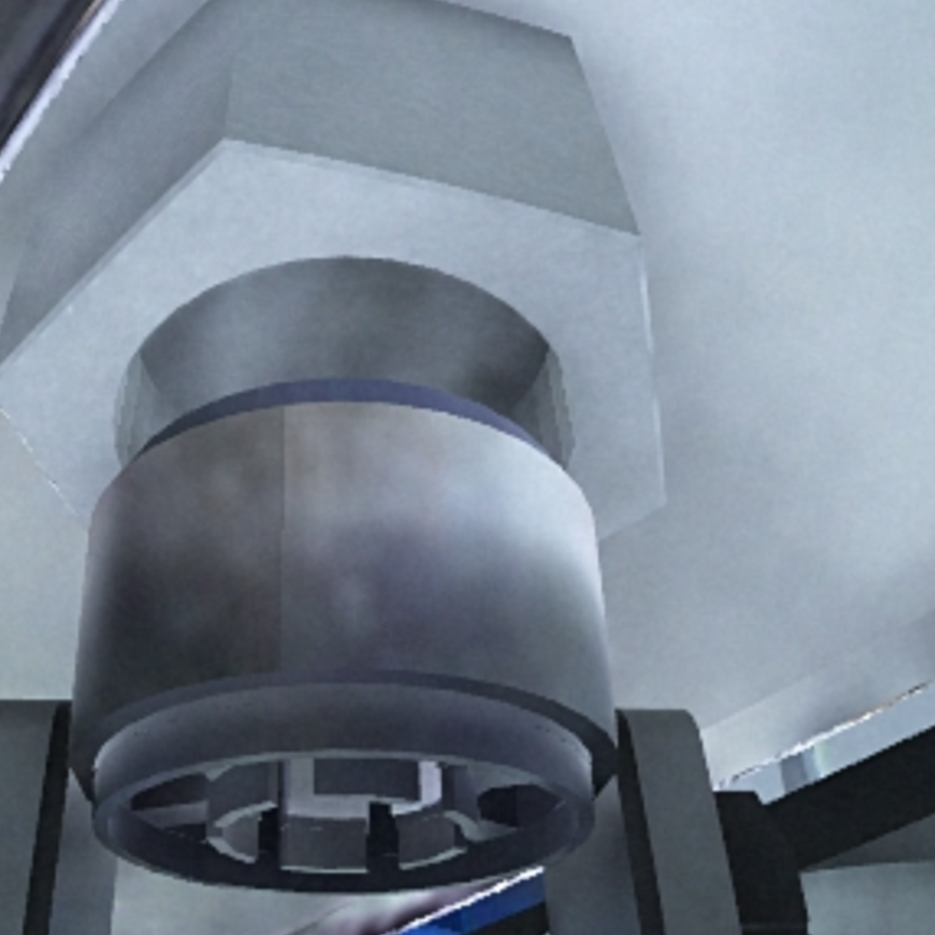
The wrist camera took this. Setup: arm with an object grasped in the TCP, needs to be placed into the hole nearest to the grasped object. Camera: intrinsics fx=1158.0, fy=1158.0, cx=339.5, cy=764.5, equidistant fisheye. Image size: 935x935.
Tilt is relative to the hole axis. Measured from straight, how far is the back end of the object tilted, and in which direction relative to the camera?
8.8°, away from the camera
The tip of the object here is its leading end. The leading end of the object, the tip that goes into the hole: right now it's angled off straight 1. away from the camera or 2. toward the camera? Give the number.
2
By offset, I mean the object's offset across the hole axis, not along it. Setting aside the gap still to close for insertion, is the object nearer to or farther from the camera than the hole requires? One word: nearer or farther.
nearer
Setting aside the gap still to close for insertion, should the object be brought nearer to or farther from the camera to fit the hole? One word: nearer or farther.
farther
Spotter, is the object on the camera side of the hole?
Yes
